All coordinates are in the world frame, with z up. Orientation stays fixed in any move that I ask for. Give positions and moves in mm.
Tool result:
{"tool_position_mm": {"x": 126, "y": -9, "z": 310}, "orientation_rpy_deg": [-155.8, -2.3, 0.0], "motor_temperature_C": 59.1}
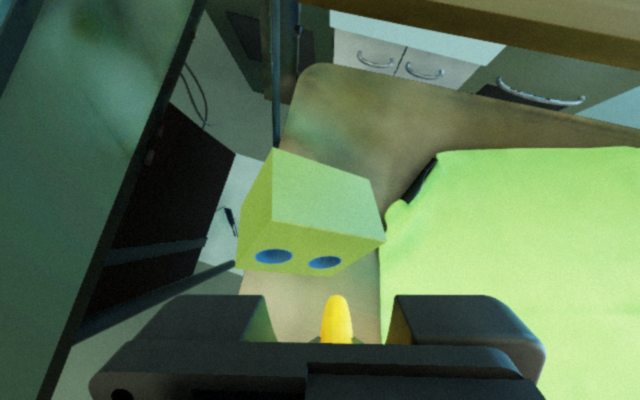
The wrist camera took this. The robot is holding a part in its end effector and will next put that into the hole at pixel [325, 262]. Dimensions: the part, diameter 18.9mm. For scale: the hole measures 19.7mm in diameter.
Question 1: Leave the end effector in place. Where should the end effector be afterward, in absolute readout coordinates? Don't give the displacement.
{"x": 126, "y": -9, "z": 310}
